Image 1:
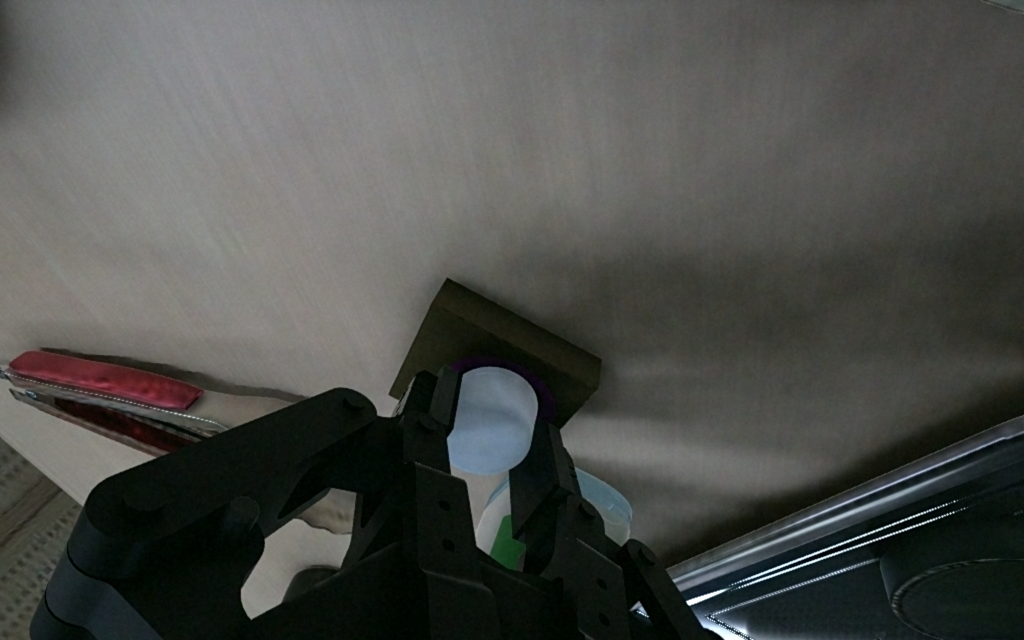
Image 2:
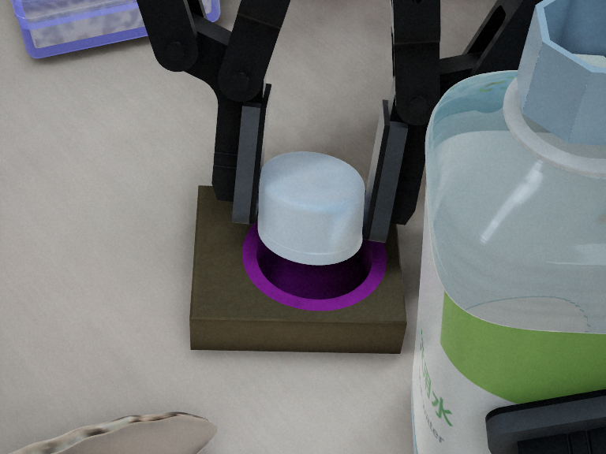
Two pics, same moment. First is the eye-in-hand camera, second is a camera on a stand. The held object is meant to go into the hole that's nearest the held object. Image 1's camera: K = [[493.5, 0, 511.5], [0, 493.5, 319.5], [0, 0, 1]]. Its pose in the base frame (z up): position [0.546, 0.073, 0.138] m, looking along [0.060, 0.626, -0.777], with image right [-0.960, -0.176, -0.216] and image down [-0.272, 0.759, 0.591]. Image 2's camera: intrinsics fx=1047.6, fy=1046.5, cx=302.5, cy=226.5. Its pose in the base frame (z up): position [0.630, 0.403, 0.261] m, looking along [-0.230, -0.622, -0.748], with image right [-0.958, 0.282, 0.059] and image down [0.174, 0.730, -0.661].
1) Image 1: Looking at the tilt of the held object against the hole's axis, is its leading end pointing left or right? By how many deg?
left, 6 deg
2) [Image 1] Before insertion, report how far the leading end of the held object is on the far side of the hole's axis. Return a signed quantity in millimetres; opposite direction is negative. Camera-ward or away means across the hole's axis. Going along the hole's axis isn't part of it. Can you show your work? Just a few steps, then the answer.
Image 1: leading end at (492, 404), hole at (496, 401)
Image 2: leading end at (309, 233), hole at (314, 254)
Let g be the gap along the axis, d the offset away from image 1's camera, and s the offset to the right in image 1
s ≈ -0.9 mm
In image 1 it looks 1.3 mm out along the axis: 0.75 g + 0.66 d = 1.3
In image 2 it looks 6.2 mm out along the axis: 0.64 g - 0.73 d + 0.23 s = 6.2
Solving: g = 5.3 mm, d = -4.1 mm
So: -4.1
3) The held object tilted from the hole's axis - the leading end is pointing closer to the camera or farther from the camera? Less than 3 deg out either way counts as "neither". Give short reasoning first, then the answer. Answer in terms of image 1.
Leading end at (492, 404)
20 mm back along its center line: (486, 442)
If it were straight, that would be at (477, 448)
The difference has a component of 7.8 px closer to the camera
At about 1.91 px/mm, that's 7.8 / 1.91 = 4.1 mm
Its tail end leans asin(4.1 / 20) = 12° that way, so its leading end points farther from the camera
So: farther
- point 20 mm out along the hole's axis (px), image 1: (481, 444)
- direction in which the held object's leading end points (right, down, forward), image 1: [0.06, -0.46, 0.89]
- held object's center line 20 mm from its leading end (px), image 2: (318, 178)
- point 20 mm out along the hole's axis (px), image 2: (319, 210)
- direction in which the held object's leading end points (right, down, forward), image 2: [-0.12, 0.81, 0.58]
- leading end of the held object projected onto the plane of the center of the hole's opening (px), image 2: (308, 244)
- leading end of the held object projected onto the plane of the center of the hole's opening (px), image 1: (496, 393)
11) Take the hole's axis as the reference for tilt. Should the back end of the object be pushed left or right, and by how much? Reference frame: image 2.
Left, 2°
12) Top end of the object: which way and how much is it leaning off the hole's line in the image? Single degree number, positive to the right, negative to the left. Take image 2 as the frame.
2°
